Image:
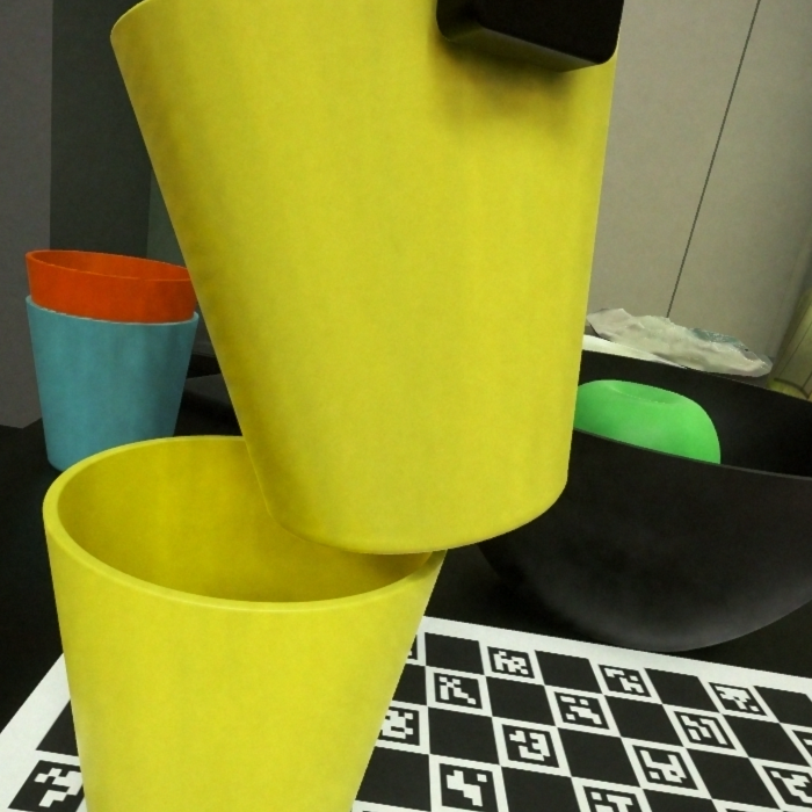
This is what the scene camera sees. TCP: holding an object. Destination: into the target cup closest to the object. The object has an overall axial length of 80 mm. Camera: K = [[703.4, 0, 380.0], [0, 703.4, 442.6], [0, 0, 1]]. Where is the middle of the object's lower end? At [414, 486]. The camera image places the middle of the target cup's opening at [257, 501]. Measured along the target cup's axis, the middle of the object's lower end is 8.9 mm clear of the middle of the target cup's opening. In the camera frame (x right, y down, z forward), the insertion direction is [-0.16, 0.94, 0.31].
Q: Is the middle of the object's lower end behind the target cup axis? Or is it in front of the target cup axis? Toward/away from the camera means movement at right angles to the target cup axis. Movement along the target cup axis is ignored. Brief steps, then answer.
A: Bottom at [414, 486], target cup at [257, 501]
Gap along the axis ≈ 8.9 mm
Pushed straight in, it lands at [407, 527]
Its miss has a component of 3.9 px toward the viewer
Scale that way ≈ 2.09 px/mm
Offset = 3.9 / 2.09 = 1.9 mm
Answer: In front

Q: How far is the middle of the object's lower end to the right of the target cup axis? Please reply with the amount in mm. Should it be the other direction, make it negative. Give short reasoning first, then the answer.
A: Bottom at [414, 486], target cup at [257, 501]
Gap along the axis ≈ 8.9 mm
Pushed straight in, it lands at [407, 527]
Its miss has a component of 151.6 px to the right
Scale that way ≈ 4.99 px/mm
Offset = 151.6 / 4.99 = 30.4 mm
Answer: 30.4

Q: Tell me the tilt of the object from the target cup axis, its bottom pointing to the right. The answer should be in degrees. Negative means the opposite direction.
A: 16

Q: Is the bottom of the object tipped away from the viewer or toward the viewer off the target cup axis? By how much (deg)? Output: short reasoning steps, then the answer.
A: If it were straight, the object would be seen about 69° from end-on
It's seen about 67° from end-on
Its top leans 69 - 67 = 2° toward the viewer, so its bottom points away from the viewer
Answer: Away, 2°

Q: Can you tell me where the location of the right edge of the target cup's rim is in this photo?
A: [437, 528]

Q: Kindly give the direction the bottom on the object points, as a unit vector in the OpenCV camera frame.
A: [0.11, 0.94, 0.33]

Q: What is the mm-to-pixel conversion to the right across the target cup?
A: 5.0

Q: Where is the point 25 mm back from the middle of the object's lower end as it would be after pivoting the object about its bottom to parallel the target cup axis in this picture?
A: [438, 363]
